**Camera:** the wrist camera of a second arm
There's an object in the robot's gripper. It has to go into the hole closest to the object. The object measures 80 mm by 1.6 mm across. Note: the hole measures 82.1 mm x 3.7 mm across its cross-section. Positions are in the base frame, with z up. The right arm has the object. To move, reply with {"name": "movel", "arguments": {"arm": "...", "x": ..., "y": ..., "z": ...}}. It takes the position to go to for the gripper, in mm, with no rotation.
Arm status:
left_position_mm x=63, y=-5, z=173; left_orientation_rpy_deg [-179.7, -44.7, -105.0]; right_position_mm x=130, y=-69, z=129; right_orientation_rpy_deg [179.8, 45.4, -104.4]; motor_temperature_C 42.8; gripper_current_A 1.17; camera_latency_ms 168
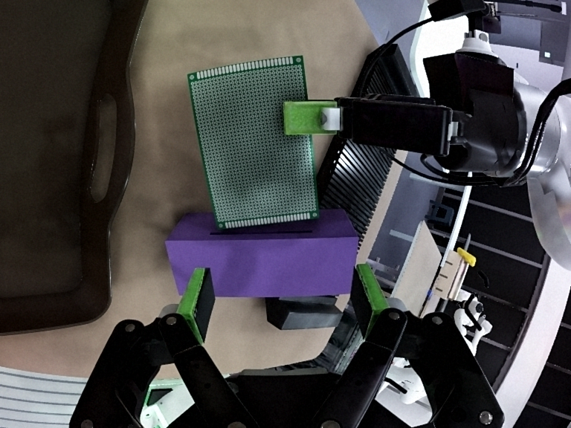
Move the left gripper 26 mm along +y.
{"name": "movel", "arguments": {"arm": "left", "x": 63, "y": 21, "z": 173}}
